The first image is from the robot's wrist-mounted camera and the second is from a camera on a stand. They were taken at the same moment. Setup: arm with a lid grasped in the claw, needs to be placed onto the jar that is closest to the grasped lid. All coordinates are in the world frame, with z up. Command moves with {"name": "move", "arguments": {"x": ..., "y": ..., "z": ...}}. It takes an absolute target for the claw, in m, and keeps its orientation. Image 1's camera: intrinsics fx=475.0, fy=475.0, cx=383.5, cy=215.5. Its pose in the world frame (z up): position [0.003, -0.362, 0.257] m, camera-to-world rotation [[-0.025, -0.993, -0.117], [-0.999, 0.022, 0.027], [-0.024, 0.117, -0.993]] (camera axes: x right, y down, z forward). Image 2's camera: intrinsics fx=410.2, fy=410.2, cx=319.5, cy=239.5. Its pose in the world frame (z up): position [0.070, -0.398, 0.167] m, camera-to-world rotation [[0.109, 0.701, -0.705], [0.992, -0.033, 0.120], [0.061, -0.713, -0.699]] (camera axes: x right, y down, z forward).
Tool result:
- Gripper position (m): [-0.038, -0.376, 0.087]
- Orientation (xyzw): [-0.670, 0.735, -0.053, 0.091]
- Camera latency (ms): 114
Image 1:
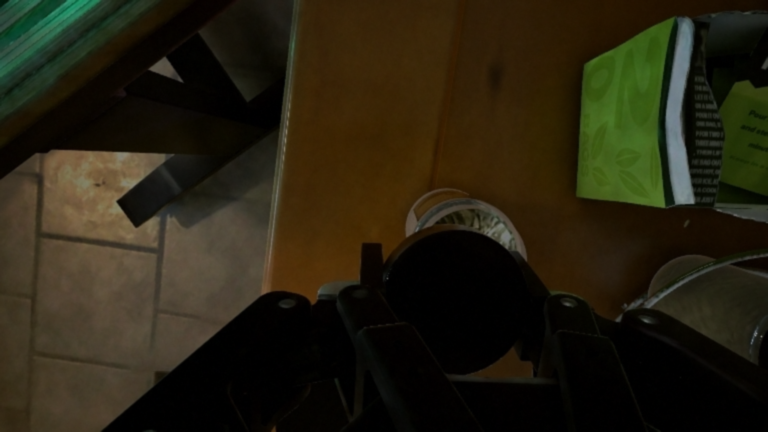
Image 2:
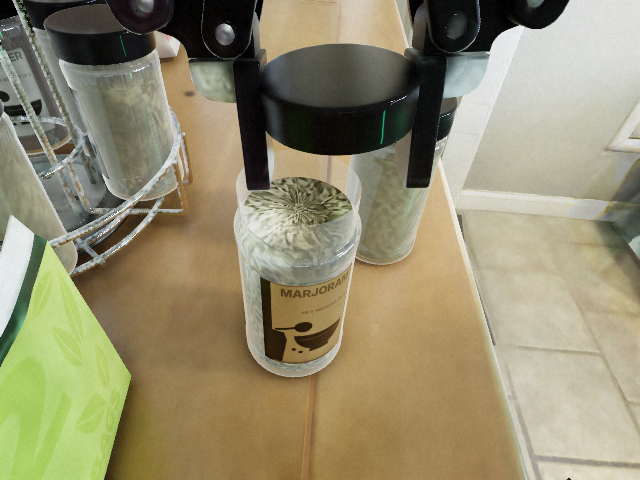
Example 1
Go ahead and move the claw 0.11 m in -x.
{"name": "move", "arguments": {"x": -0.148, "y": -0.376, "z": 0.087}}
